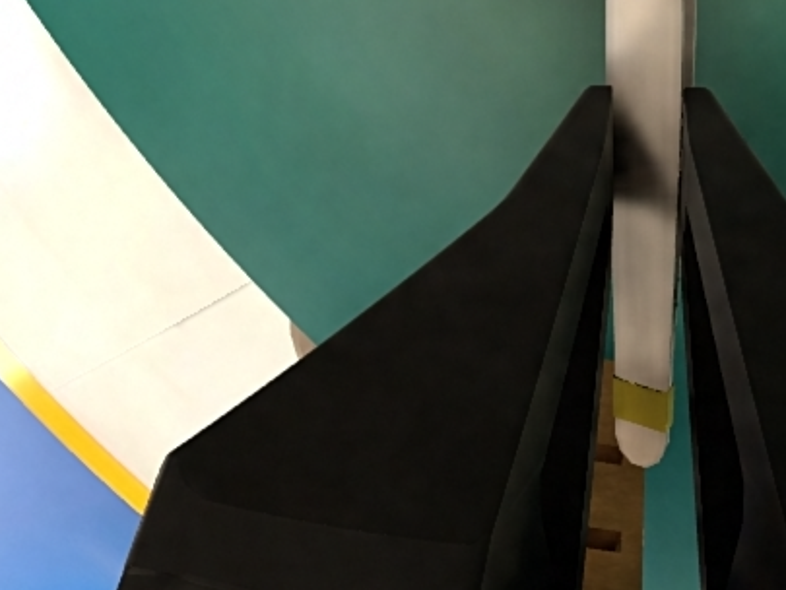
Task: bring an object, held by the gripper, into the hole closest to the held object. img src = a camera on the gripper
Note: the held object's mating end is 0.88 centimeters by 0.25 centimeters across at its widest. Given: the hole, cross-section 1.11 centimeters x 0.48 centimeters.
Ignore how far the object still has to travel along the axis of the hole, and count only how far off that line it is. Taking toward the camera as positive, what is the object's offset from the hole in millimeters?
-6 mm
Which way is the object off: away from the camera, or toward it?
away
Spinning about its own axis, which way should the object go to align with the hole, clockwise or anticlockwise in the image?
It should go anticlockwise.
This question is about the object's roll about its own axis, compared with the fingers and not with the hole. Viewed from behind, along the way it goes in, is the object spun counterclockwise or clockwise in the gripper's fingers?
clockwise
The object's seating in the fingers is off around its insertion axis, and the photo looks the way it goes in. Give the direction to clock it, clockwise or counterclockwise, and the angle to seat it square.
counterclockwise, 24°
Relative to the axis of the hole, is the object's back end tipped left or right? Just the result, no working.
left
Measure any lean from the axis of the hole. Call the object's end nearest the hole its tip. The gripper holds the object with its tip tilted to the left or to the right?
The tip is tilted to the right.
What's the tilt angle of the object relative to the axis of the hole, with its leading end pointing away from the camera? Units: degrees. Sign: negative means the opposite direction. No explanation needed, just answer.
4
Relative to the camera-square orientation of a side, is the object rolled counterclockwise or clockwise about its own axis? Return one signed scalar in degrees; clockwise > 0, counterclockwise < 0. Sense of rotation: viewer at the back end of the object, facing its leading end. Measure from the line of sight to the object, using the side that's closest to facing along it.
24
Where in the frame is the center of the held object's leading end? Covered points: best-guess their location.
(641, 461)
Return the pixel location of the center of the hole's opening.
(587, 537)
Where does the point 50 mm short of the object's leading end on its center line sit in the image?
(643, 211)
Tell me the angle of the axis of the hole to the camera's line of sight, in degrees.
38°
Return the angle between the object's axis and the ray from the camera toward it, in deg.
41°
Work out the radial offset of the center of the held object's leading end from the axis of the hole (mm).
7 mm
